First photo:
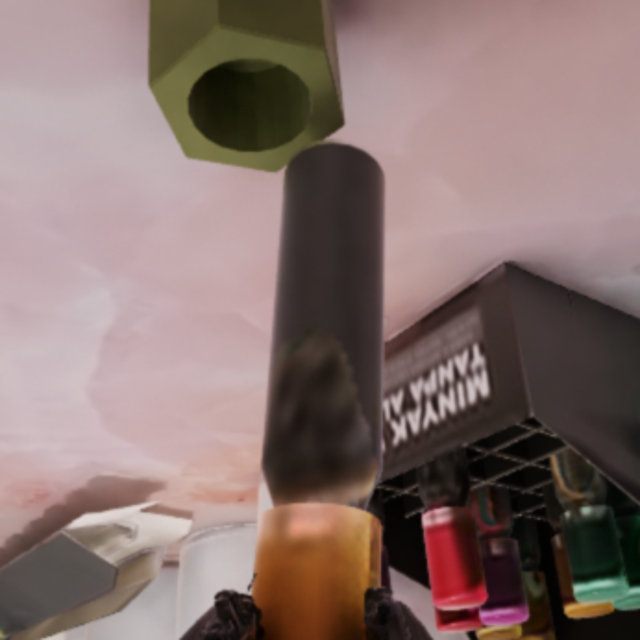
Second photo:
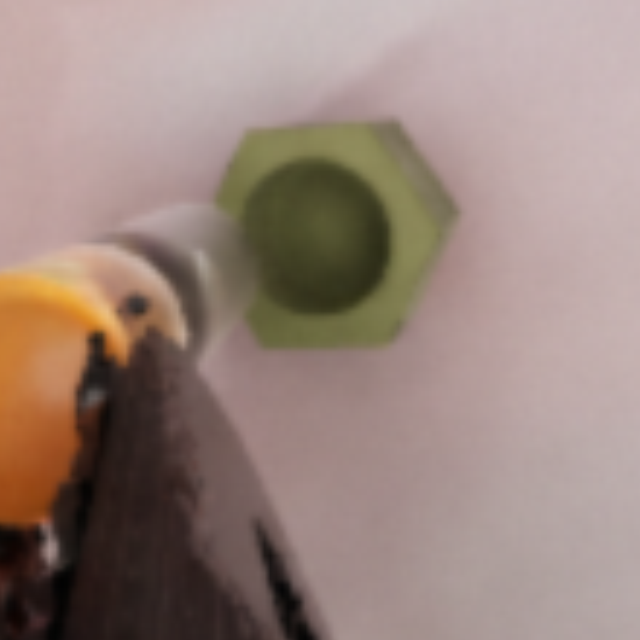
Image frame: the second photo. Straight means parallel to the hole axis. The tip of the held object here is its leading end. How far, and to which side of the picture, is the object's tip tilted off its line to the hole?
7° to the left
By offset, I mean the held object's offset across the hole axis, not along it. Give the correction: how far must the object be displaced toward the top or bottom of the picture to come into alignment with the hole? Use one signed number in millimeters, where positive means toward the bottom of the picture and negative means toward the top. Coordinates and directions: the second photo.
-3.1 mm
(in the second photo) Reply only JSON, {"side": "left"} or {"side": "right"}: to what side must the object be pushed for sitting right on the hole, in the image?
{"side": "right"}
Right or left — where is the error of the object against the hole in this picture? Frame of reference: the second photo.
Left
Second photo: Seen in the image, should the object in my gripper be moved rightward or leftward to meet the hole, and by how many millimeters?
Rightward, 12.7 mm
